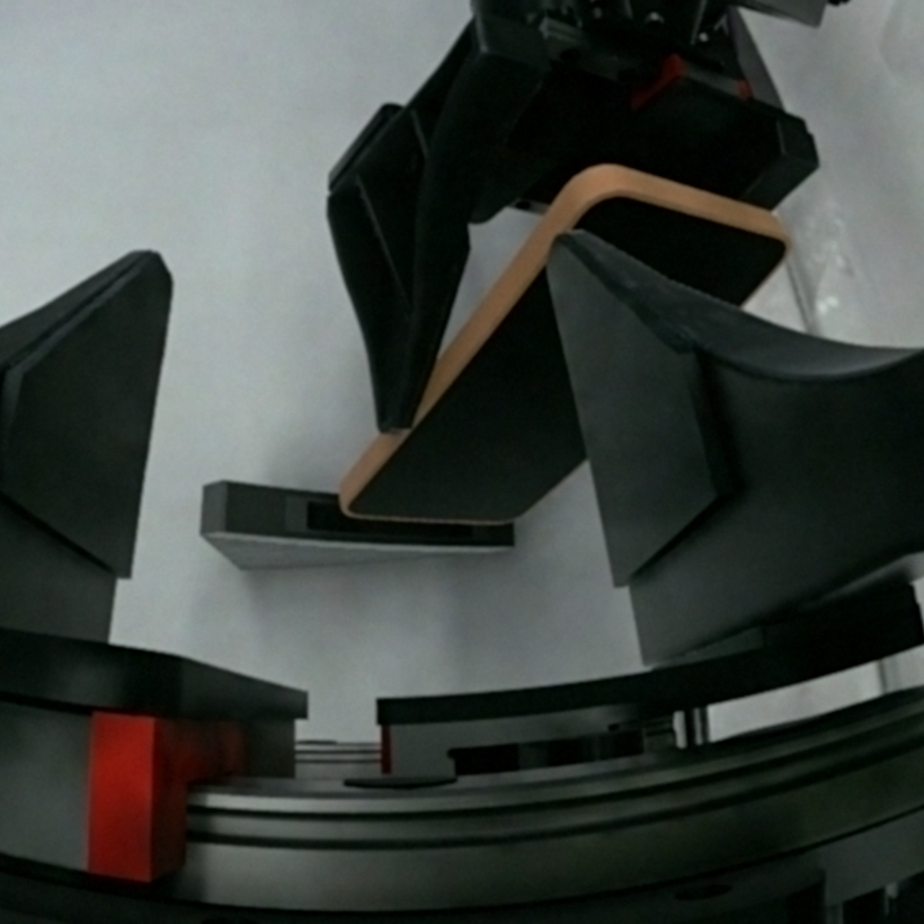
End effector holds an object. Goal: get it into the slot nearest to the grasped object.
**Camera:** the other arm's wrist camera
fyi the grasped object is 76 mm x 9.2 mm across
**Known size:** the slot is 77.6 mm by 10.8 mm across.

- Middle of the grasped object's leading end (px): (427, 511)
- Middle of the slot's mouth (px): (395, 521)
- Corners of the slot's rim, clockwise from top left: (307, 501), (472, 513), (473, 537), (306, 529)
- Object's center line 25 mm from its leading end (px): (459, 479)
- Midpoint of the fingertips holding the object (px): (524, 439)
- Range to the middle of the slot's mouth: 32.8 cm
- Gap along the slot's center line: 24.9 mm
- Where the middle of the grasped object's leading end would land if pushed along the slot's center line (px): (390, 518)
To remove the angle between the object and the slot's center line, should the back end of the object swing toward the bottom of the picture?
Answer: Yes
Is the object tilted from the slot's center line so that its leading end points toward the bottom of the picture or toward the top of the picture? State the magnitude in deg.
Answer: 20.8 degrees down
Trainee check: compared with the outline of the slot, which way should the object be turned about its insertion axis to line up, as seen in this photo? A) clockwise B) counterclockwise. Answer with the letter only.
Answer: B
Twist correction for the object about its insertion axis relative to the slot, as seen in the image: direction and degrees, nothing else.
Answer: counterclockwise 2.0°
